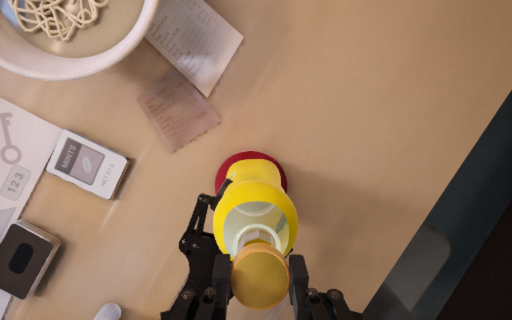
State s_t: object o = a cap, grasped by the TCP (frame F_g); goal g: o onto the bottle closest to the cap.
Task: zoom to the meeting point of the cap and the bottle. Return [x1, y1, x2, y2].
[210, 200, 320, 310]
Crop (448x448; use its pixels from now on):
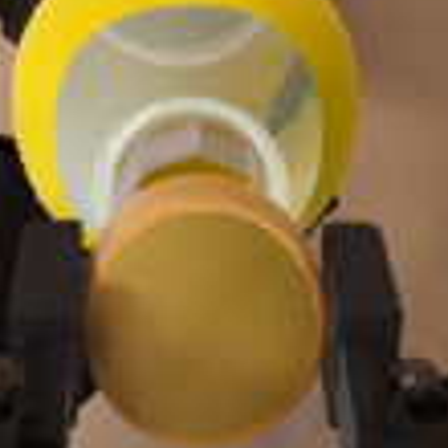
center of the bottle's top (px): [193, 227]
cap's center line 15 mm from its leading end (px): [204, 321]
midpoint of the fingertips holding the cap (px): [202, 290]
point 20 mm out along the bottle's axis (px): [196, 285]
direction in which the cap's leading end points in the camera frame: [-0.03, 0.08, 1.00]
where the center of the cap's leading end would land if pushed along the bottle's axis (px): [194, 210]
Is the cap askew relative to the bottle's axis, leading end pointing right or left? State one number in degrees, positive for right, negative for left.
-1
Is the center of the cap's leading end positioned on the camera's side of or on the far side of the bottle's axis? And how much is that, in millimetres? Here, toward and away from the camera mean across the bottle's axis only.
camera's side, 2.7 mm
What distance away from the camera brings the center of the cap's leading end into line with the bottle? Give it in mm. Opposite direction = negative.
2.7
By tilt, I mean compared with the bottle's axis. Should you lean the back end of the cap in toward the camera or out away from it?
away
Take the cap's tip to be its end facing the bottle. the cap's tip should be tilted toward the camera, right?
yes
